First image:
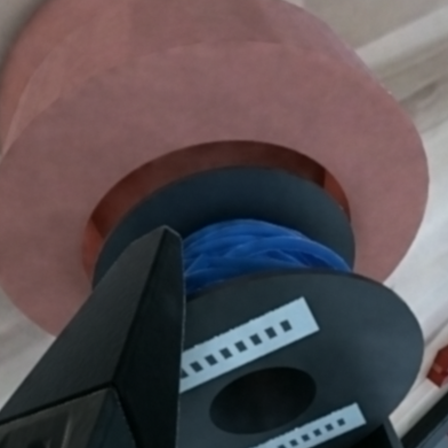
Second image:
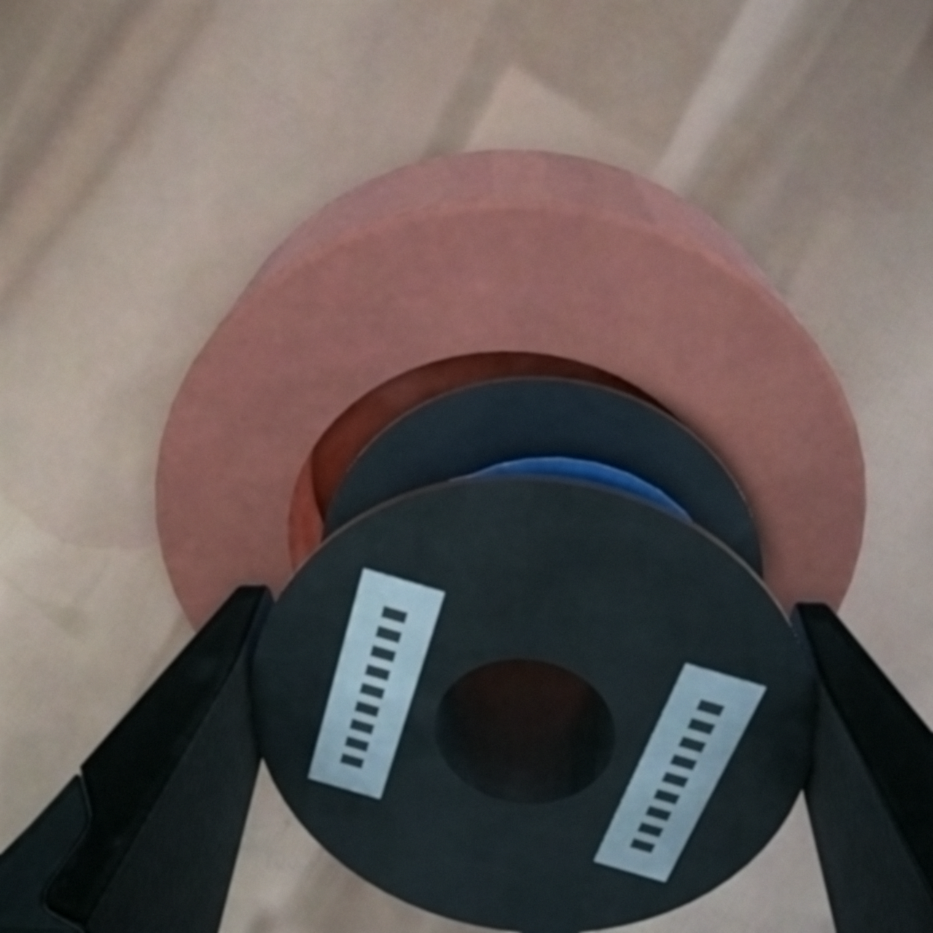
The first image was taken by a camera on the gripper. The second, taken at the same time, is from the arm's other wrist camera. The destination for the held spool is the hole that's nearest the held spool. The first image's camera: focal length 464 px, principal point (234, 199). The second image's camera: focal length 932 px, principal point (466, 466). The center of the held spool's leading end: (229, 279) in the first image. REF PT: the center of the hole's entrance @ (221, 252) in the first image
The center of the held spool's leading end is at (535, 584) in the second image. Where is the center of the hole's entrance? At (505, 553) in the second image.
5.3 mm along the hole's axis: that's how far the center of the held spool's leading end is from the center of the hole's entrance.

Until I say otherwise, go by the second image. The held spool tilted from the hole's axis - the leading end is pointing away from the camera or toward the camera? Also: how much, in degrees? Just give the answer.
away, 6 degrees
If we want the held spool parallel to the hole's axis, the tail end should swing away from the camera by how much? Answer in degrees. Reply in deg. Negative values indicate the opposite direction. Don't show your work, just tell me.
6
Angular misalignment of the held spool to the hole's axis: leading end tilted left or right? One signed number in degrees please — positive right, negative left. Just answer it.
4
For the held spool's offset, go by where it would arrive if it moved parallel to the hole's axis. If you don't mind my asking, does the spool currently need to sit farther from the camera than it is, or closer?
closer
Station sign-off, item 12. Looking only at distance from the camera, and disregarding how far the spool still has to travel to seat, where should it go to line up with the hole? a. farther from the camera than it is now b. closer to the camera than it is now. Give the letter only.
b
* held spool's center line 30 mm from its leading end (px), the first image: (256, 375)
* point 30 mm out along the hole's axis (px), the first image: (241, 351)
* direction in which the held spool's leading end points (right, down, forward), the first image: [-0.21, -0.55, 0.81]
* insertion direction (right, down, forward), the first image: [-0.17, -0.65, 0.74]
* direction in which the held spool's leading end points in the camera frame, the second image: [0.11, -0.41, 0.91]
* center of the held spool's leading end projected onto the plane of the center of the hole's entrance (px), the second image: (534, 565)
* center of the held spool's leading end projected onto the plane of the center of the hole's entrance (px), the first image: (225, 265)
